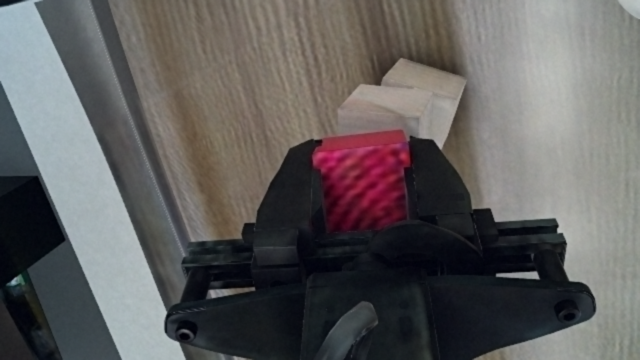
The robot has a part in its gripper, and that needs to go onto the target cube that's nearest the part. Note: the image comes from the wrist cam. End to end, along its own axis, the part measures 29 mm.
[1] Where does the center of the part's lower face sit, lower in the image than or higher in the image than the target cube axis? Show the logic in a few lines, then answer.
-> Leading end at [366, 174], target cube at [376, 151]
Gap along the axis ≈ 13.0 mm
Pushed straight on, it lands at [376, 159]
Its miss has a component of 8.1 px toward the bottom of the picture
Scale that way ≈ 2.5 px/mm
Offset = 8.1 / 2.5 = 3.2 mm
Answer: Lower

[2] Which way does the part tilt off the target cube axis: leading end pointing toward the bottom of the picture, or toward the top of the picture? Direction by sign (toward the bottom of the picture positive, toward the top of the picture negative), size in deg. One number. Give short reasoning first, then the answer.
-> Leading end at [366, 174]
20 mm back along its center line: [365, 188]
If it were straight, that would be at [349, 201]
The difference has a component of 13.7 px toward the top of the picture
At about 2.78 px/mm, that's 13.7 / 2.78 = 4.9 mm
Its tail end leans asin(4.9 / 20) = 14° that way, so its leading end points toward the bottom of the picture
Answer: +14

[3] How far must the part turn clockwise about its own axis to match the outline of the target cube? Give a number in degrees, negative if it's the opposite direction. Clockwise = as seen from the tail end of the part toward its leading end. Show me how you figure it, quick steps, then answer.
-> Across its leading end, its midline runs from [325, 178] to [407, 170]
Matched to the target cube, that would run from [325, 172] to [407, 176]
So it's rolled about 10° anticlockwise
Answer: +10

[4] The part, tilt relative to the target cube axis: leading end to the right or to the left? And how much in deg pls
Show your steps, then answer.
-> Leading end at [366, 174]
20 mm back along its center line: [365, 188]
If it were straight, that would be at [349, 201]
The difference has a component of 15.1 px to the right
At about 3.09 px/mm, that's 15.1 / 3.09 = 4.9 mm
Its tail end leans asin(4.9 / 20) = 14° that way, so its leading end points to the left
Answer: Left, 14°

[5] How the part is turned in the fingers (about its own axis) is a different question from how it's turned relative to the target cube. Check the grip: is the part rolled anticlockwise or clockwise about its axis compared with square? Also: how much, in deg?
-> Anticlockwise, 2°

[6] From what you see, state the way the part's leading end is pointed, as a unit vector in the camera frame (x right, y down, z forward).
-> [0.09, -0.23, 0.97]

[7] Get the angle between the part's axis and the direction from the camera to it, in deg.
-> 13°

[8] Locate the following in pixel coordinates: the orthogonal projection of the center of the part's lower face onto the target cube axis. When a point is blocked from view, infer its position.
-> [366, 166]
